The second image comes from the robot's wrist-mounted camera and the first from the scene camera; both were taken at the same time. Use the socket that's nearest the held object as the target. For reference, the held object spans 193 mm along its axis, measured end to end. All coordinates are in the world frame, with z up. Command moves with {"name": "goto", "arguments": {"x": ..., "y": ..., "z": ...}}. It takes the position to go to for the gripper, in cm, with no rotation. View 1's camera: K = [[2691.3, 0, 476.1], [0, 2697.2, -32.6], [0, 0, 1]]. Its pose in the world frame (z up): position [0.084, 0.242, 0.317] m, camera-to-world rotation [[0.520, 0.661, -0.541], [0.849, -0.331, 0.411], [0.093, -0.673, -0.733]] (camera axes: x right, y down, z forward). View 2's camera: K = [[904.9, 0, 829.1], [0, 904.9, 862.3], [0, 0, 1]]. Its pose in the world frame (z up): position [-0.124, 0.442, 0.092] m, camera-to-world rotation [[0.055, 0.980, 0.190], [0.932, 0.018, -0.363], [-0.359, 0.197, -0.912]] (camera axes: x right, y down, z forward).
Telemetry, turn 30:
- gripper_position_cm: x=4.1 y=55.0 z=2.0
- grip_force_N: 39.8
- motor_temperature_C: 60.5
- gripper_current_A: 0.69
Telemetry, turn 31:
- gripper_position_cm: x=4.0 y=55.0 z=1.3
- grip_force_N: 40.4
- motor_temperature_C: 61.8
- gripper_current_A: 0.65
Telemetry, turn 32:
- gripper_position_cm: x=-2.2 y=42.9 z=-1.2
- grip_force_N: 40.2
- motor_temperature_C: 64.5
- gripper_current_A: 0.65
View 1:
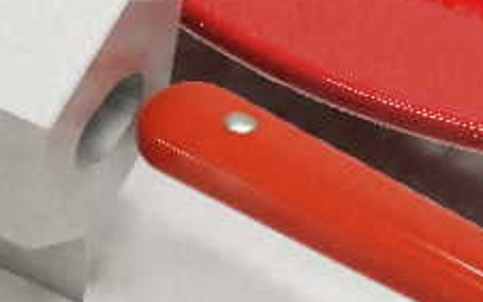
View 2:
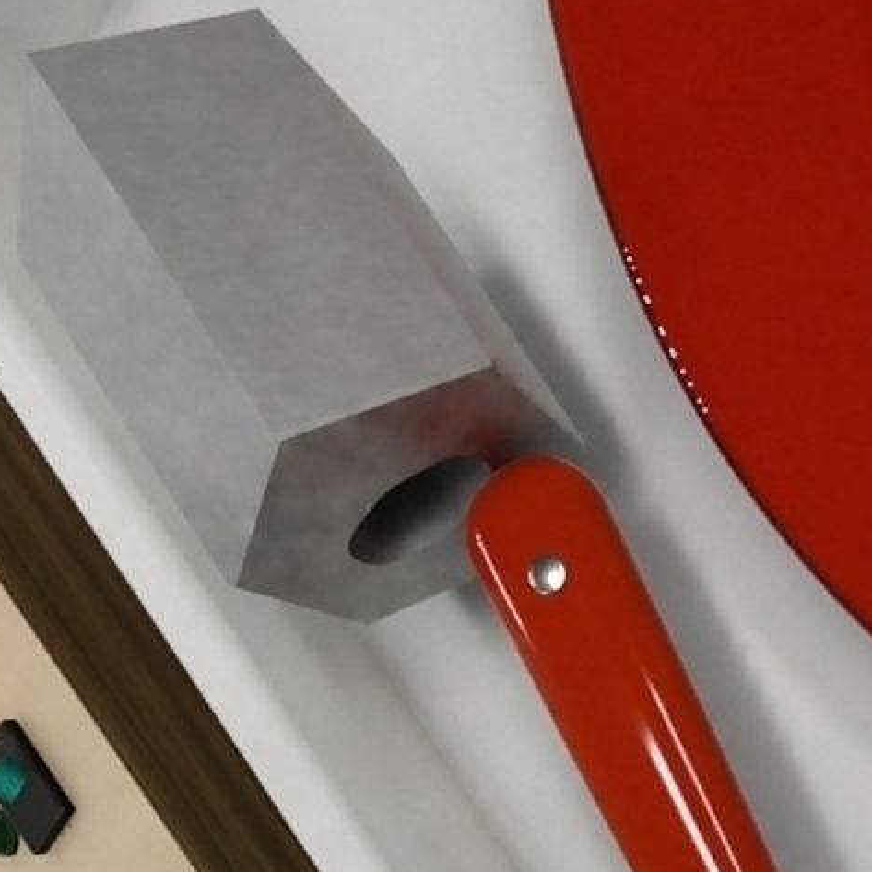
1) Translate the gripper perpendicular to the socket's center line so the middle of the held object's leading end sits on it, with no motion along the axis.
{"name": "goto", "arguments": {"x": -1.7, "y": 42.1, "z": -0.5}}

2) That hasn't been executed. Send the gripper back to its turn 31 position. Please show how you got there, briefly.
Now at x=-2.2 y=42.9 z=-1.2
Move by x=6.2 y=12.1 z=2.5
x: -2.2 + 6.2 = 4.0
y: 42.9 + 12.1 = 55.0
z: -1.2 + 2.5 = 1.3
Answer: {"name": "goto", "arguments": {"x": 4.0, "y": 55.0, "z": 1.3}}

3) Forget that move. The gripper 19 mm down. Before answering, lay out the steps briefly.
Now at x=-2.2 y=42.9 z=-1.2
Move by x=0.0 y=0.0 z=-1.9
x: -2.2 + 0.0 = -2.2
y: 42.9 + 0.0 = 42.9
z: -1.2 - 1.9 = -3.1
Answer: {"name": "goto", "arguments": {"x": -2.2, "y": 42.9, "z": -3.1}}
